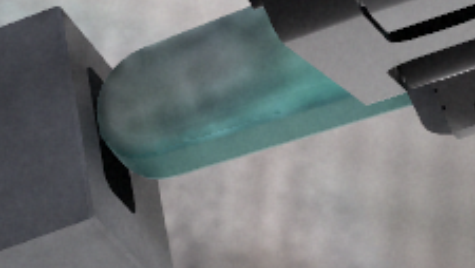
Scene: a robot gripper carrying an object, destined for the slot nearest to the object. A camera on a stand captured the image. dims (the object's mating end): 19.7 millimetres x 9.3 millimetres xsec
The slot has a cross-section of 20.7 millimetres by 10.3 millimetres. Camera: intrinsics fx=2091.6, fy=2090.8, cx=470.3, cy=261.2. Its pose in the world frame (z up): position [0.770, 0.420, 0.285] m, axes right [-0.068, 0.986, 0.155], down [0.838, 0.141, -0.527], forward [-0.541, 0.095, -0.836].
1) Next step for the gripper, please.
Shift the object 1.2 mm toward the bottom of the picture and 1.2 mm away from the viewer. Then guide it straight in.
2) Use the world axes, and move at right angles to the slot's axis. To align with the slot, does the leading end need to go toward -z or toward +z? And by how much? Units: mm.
1.5 mm -z
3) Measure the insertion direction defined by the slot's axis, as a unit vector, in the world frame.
[0.26, -0.86, -0.43]
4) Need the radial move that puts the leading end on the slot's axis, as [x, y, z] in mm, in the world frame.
[0.0, 0.8, -1.5]
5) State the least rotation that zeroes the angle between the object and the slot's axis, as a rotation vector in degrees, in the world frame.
[0, 0, 1]
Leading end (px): (106, 132)
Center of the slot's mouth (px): (111, 139)
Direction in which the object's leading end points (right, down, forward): [-0.94, 0.31, 0.14]
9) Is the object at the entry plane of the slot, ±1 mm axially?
Yes
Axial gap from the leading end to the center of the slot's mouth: 0.1 mm
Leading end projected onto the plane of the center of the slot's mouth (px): (106, 132)
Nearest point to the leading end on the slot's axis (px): (112, 139)
